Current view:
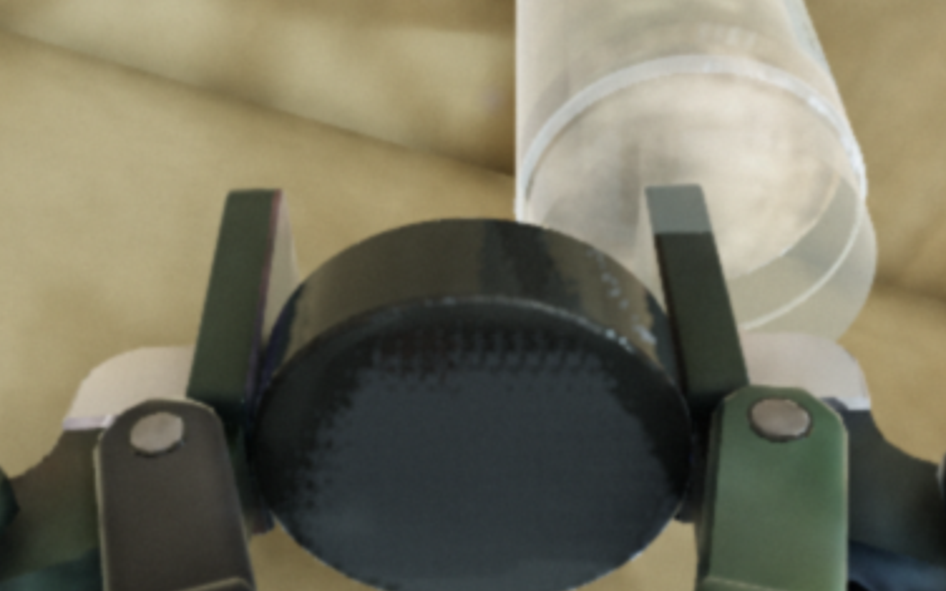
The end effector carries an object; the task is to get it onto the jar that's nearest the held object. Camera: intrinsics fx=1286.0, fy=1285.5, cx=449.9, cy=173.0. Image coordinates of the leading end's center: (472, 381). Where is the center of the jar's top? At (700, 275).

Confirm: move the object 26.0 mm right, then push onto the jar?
Yes. It's already straight, so go ahead.
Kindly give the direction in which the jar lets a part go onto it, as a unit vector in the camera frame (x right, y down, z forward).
[0.03, -0.58, 0.81]
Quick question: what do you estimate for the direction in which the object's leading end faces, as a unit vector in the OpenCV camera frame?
[0.02, -0.57, 0.82]
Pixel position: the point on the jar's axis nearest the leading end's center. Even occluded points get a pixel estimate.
(717, 359)
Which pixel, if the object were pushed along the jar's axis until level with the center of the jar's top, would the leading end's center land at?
(474, 297)
